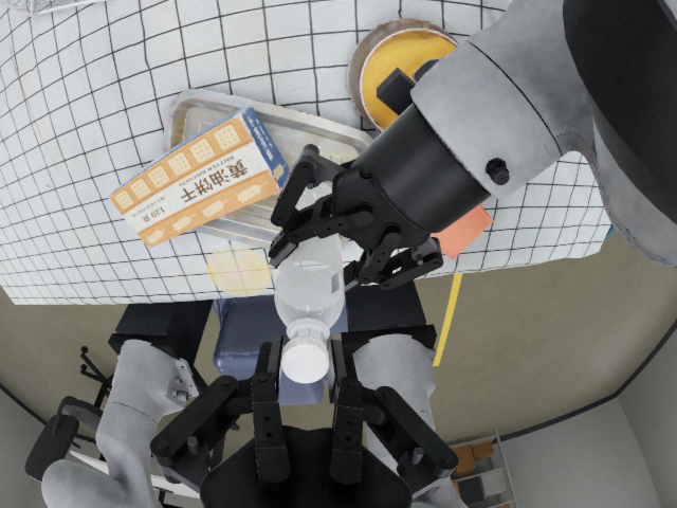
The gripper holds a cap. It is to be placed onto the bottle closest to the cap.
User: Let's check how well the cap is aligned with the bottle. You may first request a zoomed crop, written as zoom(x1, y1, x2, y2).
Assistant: zoom(240, 290, 350, 400)
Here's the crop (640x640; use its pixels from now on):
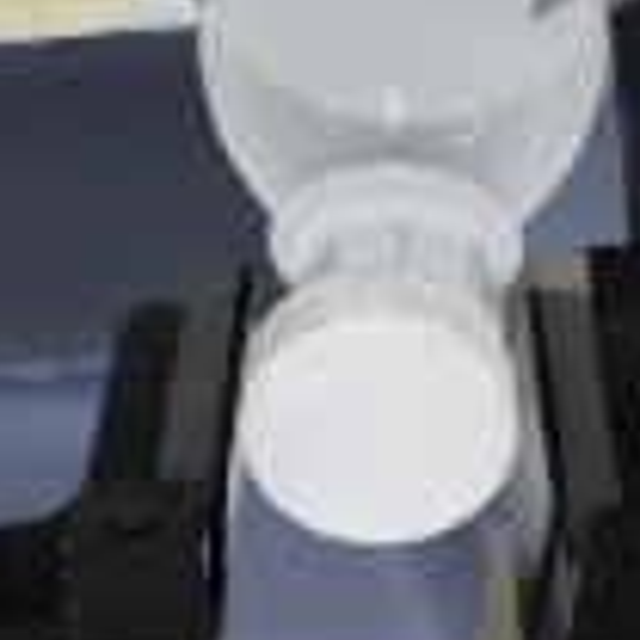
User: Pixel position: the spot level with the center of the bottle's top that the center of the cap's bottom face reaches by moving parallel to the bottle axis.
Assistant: (381, 294)
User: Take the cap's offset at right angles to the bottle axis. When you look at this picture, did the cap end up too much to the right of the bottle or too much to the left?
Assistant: left
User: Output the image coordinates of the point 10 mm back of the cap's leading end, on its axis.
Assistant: (378, 428)
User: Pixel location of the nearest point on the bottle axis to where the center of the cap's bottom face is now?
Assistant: (398, 415)
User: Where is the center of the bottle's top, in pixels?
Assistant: (400, 331)
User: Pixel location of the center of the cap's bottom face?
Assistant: (378, 379)
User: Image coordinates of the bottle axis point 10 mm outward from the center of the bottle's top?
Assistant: (398, 401)
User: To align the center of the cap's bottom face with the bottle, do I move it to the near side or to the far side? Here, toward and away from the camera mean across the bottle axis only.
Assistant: far side
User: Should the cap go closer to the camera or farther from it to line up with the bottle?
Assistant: Farther
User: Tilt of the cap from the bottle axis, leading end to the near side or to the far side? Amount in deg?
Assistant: far side, 24 deg
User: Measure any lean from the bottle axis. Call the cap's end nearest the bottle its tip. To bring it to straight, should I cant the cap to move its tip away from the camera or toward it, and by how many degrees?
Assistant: Tip toward the camera, 24°
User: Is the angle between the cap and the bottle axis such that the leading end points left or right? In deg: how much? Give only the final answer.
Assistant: left, 1 deg
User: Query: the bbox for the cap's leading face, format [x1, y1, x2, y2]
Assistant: [247, 264, 511, 485]
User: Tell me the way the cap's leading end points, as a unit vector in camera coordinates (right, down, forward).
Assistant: [-0.09, -0.24, 0.97]
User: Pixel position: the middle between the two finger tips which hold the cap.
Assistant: (381, 377)
